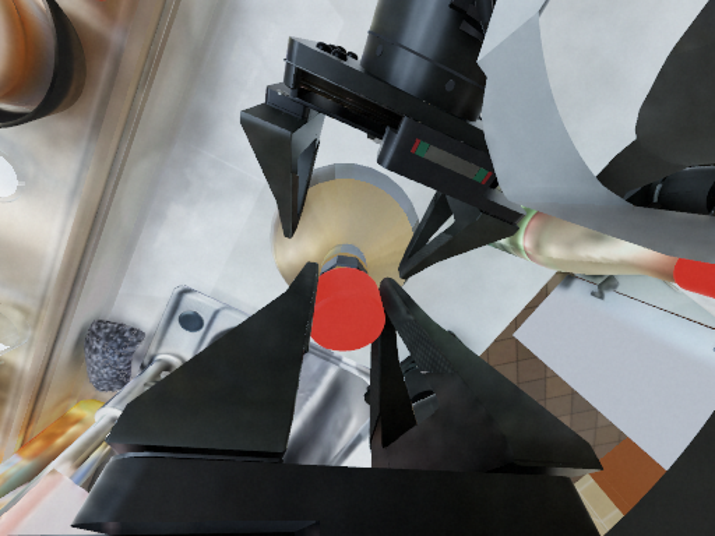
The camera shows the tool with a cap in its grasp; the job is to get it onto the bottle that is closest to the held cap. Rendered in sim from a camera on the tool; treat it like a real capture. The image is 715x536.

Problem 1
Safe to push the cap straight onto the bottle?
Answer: No. Swing the cap's rear end 3.5 degrees left and 13.5 degrees to the near side, pivoting on its leading end. Then guide it straight on.
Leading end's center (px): (344, 295)
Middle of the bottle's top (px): (343, 288)
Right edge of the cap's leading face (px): (377, 295)
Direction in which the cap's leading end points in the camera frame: [-0.08, -0.52, 0.85]
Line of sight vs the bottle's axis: 22.3 degrees
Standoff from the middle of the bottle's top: 8 mm
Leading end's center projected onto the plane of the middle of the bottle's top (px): (344, 288)
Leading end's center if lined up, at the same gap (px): (343, 294)
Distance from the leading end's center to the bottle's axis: 1 mm
